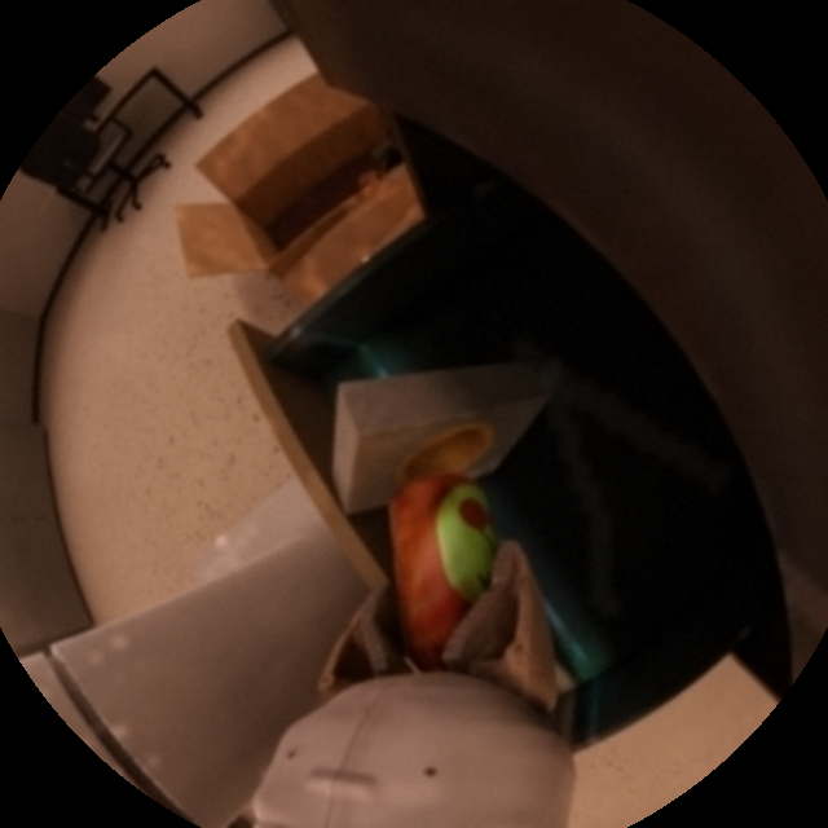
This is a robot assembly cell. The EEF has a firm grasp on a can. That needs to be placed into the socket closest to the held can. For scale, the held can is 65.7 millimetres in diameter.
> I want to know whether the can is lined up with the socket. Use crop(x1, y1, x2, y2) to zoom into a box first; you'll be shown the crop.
crop(280, 410, 570, 700)
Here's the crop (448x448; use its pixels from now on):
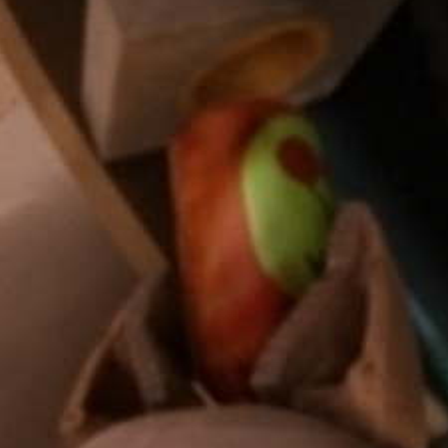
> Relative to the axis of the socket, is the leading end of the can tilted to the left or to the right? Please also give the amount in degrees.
13° right
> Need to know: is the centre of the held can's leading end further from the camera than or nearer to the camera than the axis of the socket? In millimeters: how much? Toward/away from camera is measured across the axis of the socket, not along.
Hard to tell from this view: somewhere between 0 mm and 11 mm further. A closer look or another angle would help.
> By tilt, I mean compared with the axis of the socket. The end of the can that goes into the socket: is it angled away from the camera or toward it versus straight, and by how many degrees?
Away from the camera, 15°
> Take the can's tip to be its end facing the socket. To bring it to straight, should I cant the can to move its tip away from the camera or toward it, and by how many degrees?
Tip toward the camera, 15°
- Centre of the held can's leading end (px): [239, 126]
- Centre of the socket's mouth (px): [257, 75]
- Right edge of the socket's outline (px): [320, 41]
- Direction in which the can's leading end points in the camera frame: [-0.12, -0.69, 0.71]
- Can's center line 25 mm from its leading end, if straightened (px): [263, 174]
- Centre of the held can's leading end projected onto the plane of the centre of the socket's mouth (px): [224, 94]
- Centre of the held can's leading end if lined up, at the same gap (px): [273, 106]
